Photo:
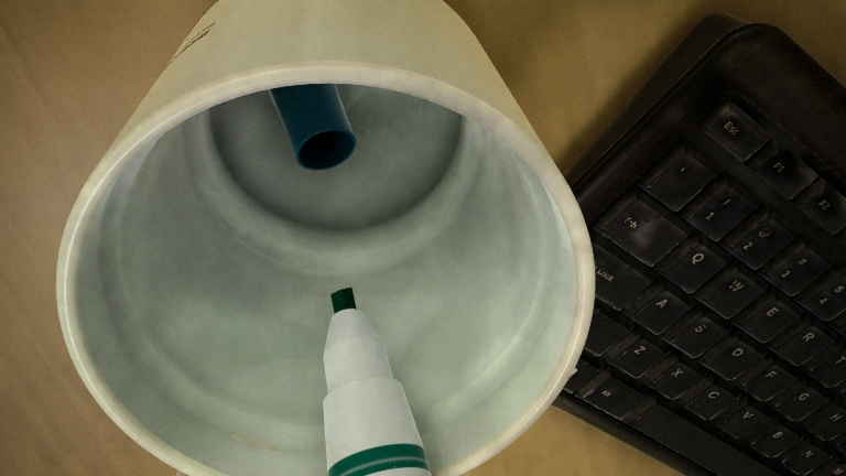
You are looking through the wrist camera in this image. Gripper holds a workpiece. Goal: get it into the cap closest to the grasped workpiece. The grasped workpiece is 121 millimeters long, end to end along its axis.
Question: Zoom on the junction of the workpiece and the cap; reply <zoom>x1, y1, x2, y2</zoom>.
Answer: <zoom>130, 60, 460, 390</zoom>
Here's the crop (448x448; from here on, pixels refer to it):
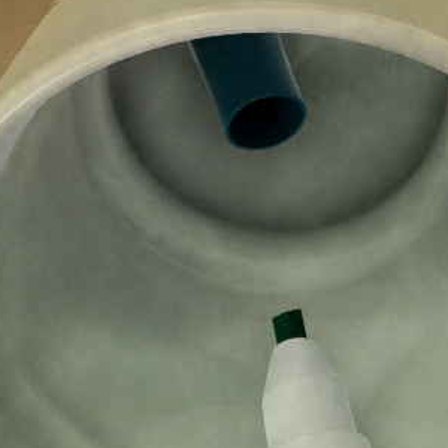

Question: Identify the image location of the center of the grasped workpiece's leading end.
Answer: (288, 308)

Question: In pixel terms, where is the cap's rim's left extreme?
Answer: (229, 135)

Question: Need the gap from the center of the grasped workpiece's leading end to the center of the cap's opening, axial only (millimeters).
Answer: 35 mm

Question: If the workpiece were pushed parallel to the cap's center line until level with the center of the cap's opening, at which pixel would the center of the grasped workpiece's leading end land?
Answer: (226, 137)

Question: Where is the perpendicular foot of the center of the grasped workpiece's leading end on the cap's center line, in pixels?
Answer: (331, 291)

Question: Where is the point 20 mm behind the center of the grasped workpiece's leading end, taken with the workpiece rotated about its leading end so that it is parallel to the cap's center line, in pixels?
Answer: (330, 425)

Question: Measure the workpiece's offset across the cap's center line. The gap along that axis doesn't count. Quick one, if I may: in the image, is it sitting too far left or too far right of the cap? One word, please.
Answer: left

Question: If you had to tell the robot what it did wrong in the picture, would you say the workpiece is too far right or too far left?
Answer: I'd say it's too far left.

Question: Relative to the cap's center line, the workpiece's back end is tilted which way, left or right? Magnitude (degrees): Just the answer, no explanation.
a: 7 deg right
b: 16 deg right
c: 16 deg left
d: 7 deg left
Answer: d

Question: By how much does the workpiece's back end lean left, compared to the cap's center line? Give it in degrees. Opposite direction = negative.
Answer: 7

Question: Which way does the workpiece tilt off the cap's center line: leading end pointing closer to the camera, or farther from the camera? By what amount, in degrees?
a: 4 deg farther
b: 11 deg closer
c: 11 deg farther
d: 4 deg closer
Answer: a

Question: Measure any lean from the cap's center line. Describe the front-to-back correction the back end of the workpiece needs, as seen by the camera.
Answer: Leaning away from the camera
